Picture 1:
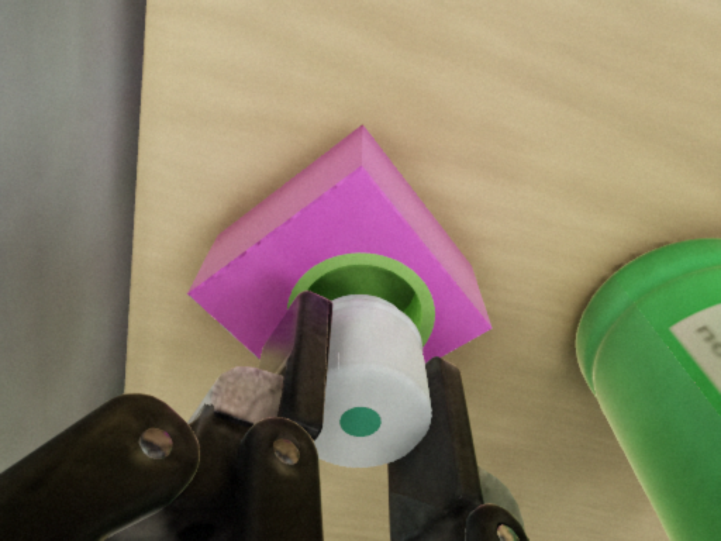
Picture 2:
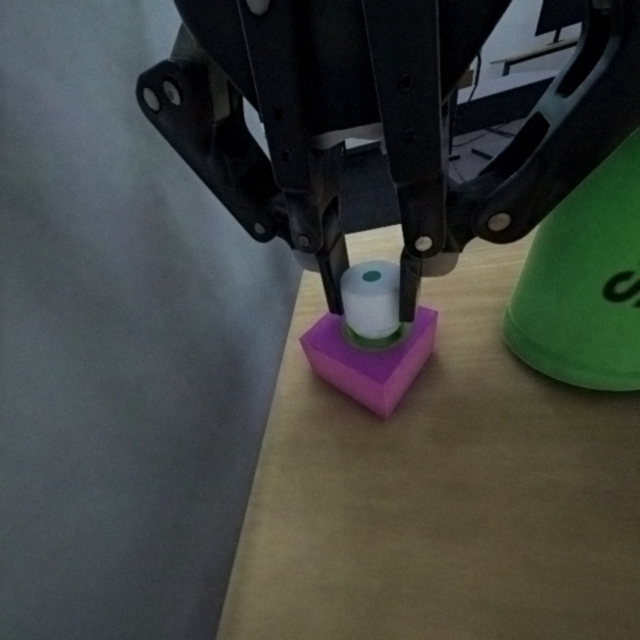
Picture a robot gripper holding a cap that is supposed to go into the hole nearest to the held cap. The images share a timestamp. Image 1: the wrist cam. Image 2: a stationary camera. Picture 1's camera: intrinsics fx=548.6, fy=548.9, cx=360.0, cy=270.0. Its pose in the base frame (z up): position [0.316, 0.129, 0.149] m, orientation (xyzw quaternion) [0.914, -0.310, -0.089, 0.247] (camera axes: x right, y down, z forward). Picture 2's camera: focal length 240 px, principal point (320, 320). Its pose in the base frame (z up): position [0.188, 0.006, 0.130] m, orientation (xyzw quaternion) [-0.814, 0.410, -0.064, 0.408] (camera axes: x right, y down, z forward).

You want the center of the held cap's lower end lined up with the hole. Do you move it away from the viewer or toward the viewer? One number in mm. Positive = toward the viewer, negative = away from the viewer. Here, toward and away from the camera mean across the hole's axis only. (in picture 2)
-2.3
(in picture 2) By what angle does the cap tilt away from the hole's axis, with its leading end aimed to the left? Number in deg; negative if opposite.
1
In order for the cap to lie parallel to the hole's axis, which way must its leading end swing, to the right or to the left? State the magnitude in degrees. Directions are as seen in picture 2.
Right, 1°
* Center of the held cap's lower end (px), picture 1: (358, 336)
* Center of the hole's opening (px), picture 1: (360, 317)
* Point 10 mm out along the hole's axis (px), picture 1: (360, 341)
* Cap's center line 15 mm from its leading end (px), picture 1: (359, 377)
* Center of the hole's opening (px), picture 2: (375, 324)
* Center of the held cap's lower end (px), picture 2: (375, 321)
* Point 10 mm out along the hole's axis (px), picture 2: (373, 311)
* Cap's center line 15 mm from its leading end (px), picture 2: (373, 299)
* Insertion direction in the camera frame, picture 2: [0.23, 0.72, 0.66]
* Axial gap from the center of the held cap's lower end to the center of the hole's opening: 4.9 mm
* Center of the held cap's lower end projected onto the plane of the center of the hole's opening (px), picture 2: (375, 327)
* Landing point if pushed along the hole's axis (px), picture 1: (358, 325)
